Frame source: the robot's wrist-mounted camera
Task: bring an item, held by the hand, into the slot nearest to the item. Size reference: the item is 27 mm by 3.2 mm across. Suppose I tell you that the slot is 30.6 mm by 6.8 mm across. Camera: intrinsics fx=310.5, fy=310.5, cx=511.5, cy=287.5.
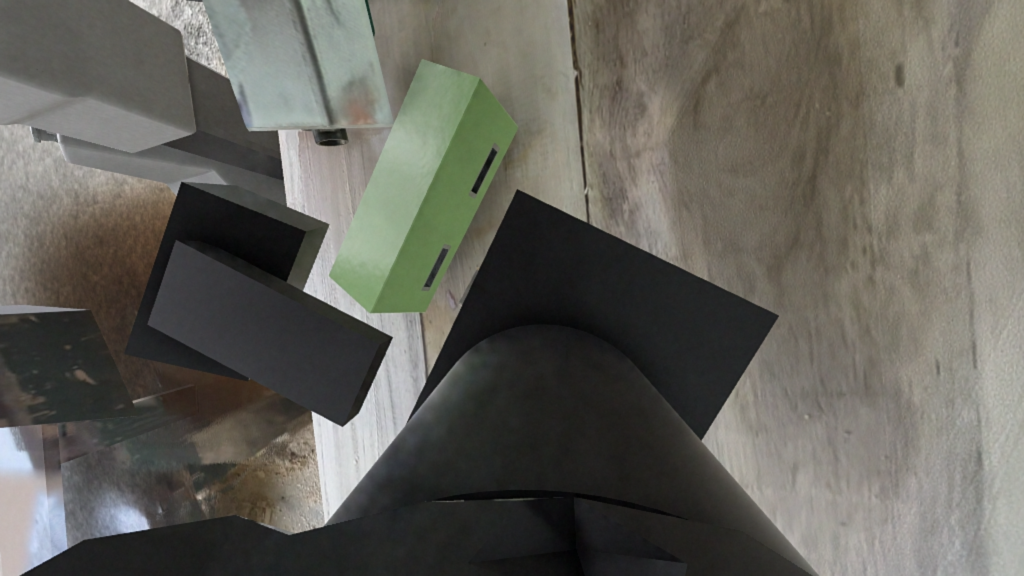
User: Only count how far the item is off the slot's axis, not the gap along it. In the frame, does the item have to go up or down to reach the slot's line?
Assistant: It has to go down in the frame.
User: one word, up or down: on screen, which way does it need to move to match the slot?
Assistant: down
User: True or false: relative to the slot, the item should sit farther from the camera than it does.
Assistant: True
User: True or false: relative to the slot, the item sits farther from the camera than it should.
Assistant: False
